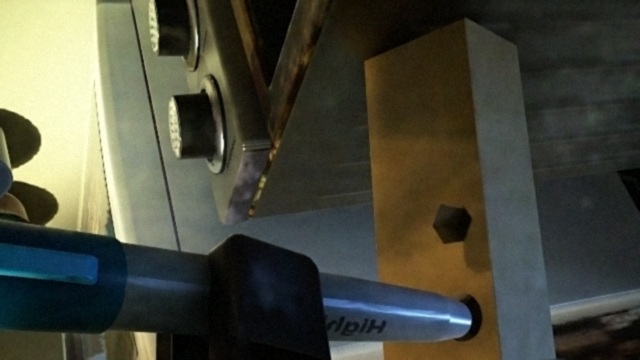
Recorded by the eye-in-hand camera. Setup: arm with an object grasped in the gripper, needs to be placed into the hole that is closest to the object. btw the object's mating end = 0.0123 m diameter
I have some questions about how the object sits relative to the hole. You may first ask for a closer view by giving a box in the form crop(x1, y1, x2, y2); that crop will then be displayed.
crop(300, 110, 550, 360)
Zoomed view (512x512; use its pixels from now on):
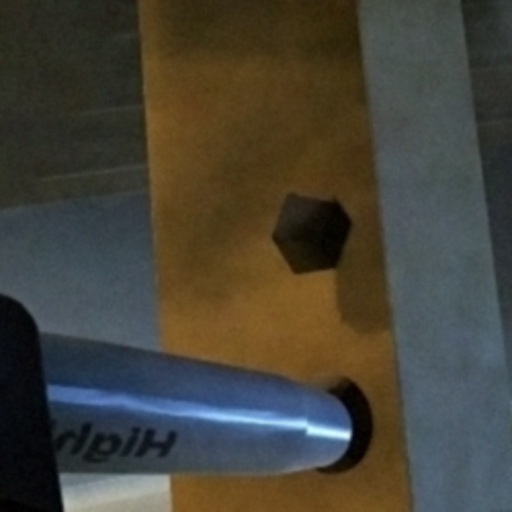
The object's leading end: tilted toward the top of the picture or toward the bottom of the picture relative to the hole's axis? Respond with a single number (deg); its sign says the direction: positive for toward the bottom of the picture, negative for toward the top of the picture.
+4
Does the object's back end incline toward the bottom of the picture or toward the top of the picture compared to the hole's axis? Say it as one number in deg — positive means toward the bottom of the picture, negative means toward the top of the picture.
-4
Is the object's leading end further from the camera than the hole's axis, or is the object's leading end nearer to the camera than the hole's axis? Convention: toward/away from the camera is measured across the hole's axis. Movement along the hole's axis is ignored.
nearer
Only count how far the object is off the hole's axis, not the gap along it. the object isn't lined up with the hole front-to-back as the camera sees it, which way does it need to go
back, away from the camera
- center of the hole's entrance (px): (329, 422)
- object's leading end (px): (321, 428)
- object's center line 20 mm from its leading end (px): (223, 419)
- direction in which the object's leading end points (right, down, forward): [0.72, 0.20, 0.67]
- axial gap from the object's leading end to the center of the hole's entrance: 13 mm
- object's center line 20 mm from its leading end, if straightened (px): (225, 430)
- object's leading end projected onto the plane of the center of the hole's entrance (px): (375, 428)
